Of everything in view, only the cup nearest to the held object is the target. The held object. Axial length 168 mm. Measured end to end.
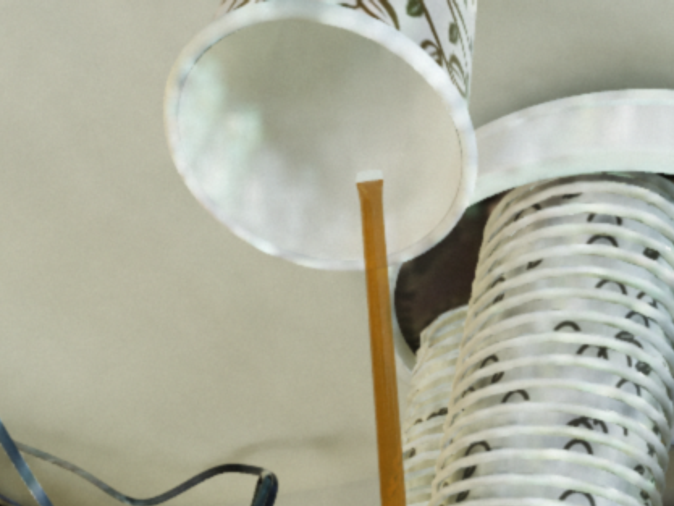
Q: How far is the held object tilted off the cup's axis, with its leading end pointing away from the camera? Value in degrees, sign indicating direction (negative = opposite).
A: 5
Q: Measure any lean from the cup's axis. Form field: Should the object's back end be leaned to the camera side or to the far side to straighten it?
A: The back end should be leaned 5° to the far side.
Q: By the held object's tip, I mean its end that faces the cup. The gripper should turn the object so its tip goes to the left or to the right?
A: So the tip goes to the right.
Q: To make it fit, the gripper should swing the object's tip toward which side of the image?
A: Right
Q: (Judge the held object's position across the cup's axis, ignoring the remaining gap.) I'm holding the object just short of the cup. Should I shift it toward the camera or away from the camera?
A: I should shift it away from the camera.
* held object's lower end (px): (368, 169)
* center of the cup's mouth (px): (316, 165)
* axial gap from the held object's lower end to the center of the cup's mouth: 4 mm
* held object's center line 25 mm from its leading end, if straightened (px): (350, 246)
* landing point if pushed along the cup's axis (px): (371, 158)
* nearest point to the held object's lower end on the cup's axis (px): (313, 176)
